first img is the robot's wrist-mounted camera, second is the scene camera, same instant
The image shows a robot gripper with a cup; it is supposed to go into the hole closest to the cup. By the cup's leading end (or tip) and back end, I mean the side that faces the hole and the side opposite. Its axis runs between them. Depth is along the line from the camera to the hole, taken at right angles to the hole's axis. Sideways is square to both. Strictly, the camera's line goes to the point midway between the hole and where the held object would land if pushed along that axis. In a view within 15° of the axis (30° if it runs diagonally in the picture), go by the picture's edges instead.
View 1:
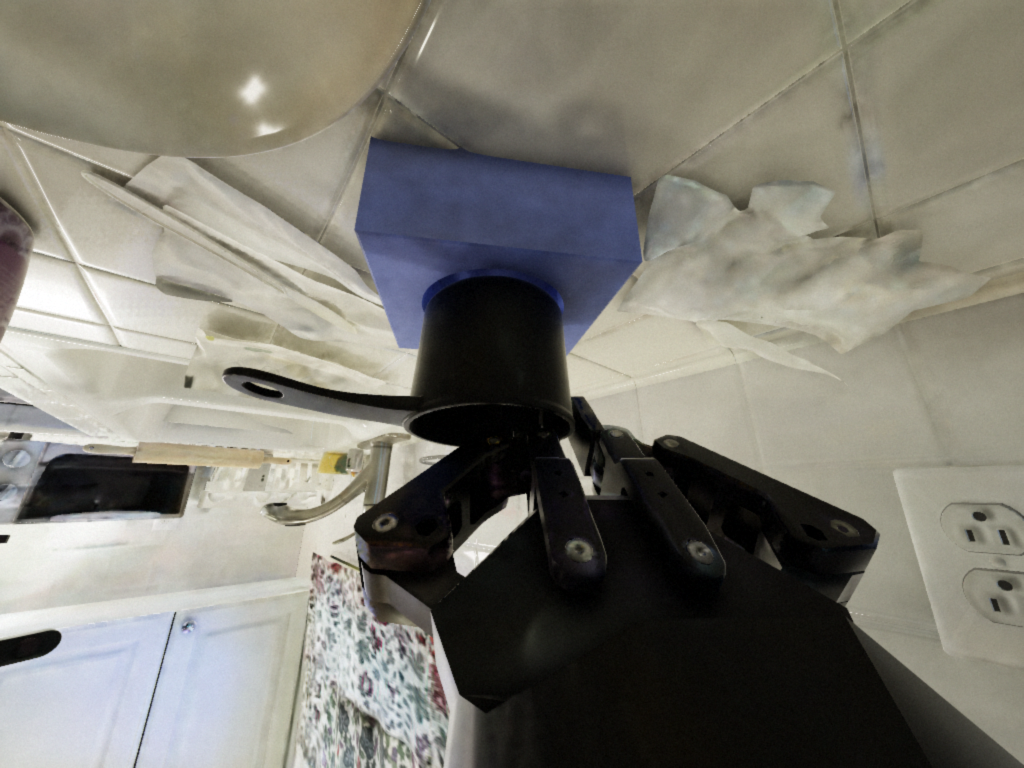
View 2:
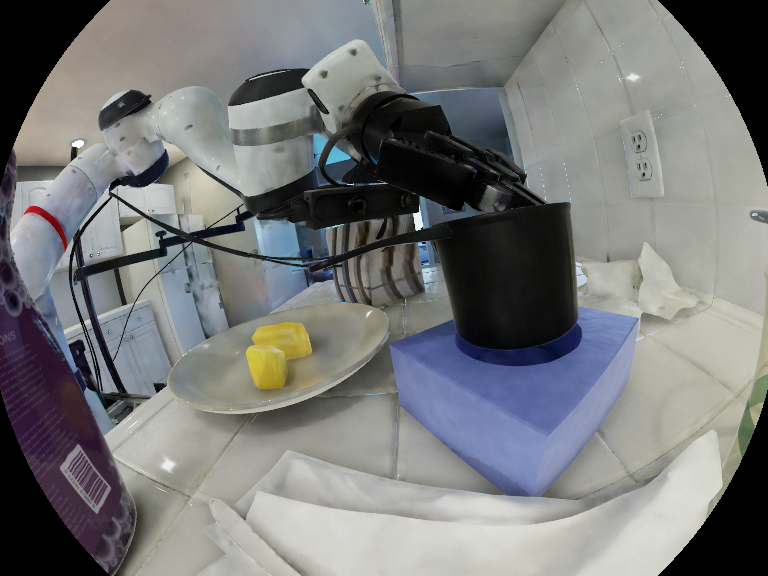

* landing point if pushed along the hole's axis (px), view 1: (493,311)
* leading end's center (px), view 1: (493,317)
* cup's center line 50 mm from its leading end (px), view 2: (505,236)
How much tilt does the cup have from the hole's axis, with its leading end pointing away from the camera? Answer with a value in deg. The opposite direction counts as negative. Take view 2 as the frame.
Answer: -3
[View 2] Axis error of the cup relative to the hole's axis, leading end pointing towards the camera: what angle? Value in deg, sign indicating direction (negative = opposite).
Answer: 3
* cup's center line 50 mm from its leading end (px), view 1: (493,407)
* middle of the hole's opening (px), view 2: (519,332)
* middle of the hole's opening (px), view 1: (493,312)
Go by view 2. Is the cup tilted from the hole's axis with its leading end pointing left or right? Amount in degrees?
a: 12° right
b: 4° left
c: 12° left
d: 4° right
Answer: d
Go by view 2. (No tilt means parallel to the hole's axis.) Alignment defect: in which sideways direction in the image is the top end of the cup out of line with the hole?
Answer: Left
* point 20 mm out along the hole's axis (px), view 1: (493,347)
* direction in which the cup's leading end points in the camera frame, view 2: [0.21, 0.97, 0.12]
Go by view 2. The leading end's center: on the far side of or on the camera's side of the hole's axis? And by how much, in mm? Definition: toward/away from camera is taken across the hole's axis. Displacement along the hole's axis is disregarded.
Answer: far side, 0.5 mm
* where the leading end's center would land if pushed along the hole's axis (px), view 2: (518,331)
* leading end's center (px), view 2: (518,326)
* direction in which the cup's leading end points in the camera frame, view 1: [-0.02, -0.92, 0.40]
